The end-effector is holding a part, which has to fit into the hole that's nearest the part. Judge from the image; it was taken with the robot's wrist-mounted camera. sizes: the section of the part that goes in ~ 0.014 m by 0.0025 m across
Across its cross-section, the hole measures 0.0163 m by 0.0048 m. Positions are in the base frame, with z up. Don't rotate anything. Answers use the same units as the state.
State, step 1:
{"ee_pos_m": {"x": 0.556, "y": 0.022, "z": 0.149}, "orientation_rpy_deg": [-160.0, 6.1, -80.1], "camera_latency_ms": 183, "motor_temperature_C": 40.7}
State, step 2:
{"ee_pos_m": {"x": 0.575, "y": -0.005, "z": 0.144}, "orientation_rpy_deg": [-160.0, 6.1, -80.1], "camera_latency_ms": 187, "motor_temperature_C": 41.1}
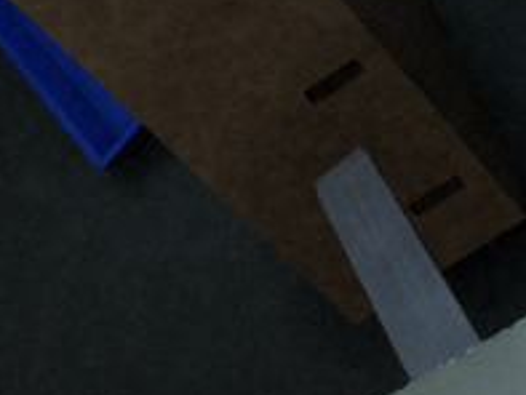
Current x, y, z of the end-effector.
{"x": 0.575, "y": -0.005, "z": 0.144}
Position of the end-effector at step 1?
{"x": 0.556, "y": 0.022, "z": 0.149}
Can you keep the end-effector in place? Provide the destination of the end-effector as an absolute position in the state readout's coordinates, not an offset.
{"x": 0.575, "y": -0.005, "z": 0.144}
